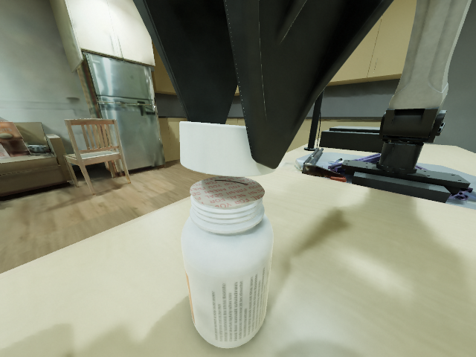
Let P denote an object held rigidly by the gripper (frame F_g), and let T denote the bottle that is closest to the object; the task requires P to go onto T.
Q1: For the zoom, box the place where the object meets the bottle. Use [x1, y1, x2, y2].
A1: [190, 80, 340, 230]
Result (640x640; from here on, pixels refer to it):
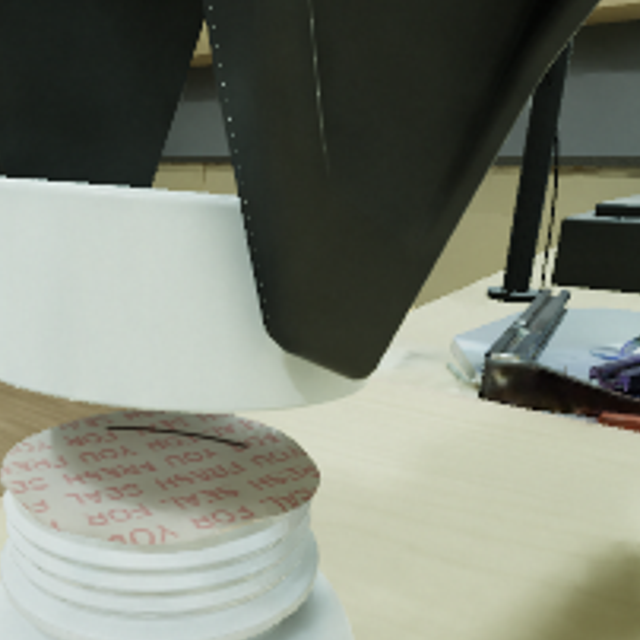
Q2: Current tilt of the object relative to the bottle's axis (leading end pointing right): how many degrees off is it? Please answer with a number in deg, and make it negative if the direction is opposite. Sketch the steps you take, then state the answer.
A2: Leading end at [170, 352]
10 mm back along its center line: [176, 261]
If it were straight, that would be at [169, 261]
The difference has a component of 6.8 px right
At about 9.35 px/mm, that's 6.8 / 9.35 = 0.7 mm
Its upper end leans asin(0.7 / 10) = 4° that way, so its leading end points left
=> -4
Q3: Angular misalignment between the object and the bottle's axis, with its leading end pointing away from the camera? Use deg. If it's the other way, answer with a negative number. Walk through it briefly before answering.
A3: If it were straight, the object would be seen about 75° from end-on
It's seen about 77° from end-on
Its upper end leans 77 - 75 = 2° away from the camera, so its leading end points towards the camera
=> -2
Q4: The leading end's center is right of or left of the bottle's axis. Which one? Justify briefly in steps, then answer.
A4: Leading end at [170, 352], bottle at [158, 460]
Gap along the axis ≈ 13.0 mm
Pushed straight on, it lands at [172, 458]
Its miss has a component of 14.1 px right
Scale that way ≈ 8.47 px/mm
Offset = 14.1 / 8.47 = 1.7 mm
=> Right
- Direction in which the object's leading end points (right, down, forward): [-0.08, 0.95, 0.31]
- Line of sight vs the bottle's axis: 66 deg
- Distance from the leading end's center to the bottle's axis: 1.7 mm
